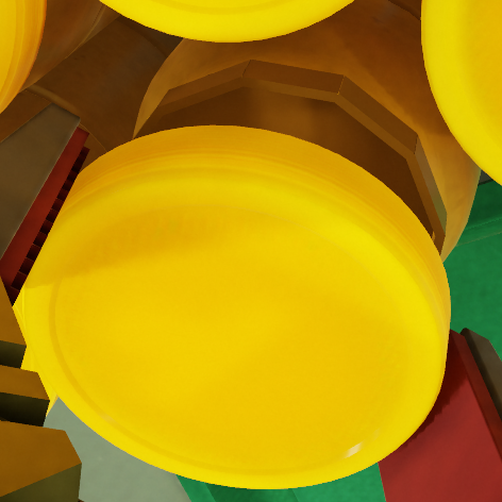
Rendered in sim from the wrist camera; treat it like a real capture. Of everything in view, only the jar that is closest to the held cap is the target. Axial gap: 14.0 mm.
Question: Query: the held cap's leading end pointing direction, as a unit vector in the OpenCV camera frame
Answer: [0.17, -0.67, 0.73]
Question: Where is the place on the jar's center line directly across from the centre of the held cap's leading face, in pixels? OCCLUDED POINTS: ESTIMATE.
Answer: (250, 291)
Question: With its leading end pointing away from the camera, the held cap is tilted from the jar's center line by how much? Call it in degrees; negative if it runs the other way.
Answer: -7
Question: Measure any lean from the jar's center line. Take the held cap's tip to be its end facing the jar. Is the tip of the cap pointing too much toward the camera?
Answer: Yes
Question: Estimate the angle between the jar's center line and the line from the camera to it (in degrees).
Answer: 31°
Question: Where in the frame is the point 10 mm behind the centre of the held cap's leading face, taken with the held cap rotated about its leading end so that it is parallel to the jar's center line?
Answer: (225, 344)
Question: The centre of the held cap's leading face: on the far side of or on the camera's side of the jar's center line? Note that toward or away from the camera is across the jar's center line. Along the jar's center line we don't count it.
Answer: Far side
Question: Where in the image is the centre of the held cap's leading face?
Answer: (240, 304)
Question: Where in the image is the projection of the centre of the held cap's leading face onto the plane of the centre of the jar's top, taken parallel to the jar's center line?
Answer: (258, 255)
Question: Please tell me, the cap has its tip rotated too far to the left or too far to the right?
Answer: Too far to the left.
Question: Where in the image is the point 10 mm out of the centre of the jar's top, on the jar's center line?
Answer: (255, 277)
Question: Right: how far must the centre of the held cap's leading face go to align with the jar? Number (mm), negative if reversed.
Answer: +1
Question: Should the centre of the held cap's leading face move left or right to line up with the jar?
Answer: Right
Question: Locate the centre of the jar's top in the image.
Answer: (268, 243)
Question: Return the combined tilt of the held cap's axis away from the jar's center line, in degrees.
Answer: 8°
